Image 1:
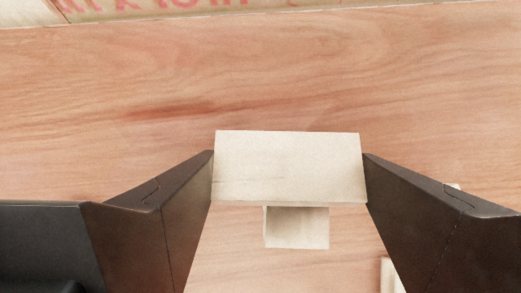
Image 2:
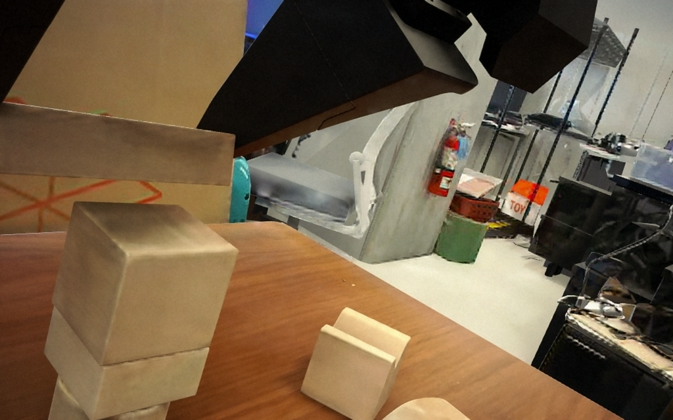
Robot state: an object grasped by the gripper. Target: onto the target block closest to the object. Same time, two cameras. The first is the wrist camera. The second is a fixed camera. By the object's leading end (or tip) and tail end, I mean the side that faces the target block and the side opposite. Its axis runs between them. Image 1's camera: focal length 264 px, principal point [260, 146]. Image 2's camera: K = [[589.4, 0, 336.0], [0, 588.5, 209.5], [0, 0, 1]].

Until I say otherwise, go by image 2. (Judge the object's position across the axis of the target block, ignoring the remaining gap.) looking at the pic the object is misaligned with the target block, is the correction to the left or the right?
to the right
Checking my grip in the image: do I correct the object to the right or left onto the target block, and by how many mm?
Right, 15.9 mm
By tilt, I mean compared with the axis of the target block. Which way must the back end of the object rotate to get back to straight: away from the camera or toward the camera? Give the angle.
Toward the camera, 11°
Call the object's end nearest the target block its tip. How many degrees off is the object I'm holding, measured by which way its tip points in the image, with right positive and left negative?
7°
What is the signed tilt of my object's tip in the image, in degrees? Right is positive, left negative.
7°
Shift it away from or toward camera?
Toward
